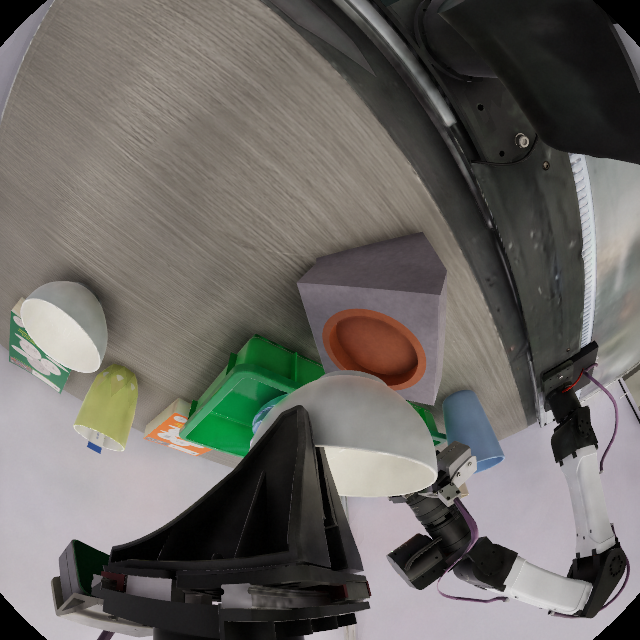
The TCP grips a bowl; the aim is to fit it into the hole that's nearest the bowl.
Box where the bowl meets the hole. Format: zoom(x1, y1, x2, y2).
zoom(270, 270, 510, 510)
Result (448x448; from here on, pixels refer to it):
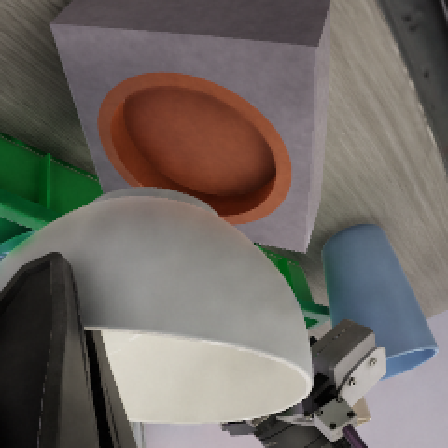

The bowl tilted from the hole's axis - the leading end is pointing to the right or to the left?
Left

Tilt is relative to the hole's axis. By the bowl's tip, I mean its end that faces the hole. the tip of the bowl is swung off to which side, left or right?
left

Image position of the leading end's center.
(152, 226)

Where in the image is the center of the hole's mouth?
(190, 157)

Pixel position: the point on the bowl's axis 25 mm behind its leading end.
(145, 282)

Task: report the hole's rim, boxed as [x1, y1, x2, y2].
[110, 86, 276, 216]

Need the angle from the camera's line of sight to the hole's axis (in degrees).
50

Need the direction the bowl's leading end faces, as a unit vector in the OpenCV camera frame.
[0.17, -0.70, 0.70]

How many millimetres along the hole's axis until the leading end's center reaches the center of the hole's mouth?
40.5 mm

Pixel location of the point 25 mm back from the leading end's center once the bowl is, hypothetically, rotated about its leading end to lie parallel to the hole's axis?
(125, 276)

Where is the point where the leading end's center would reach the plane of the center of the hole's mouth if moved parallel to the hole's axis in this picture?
(189, 157)

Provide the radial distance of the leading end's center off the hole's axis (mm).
0.1
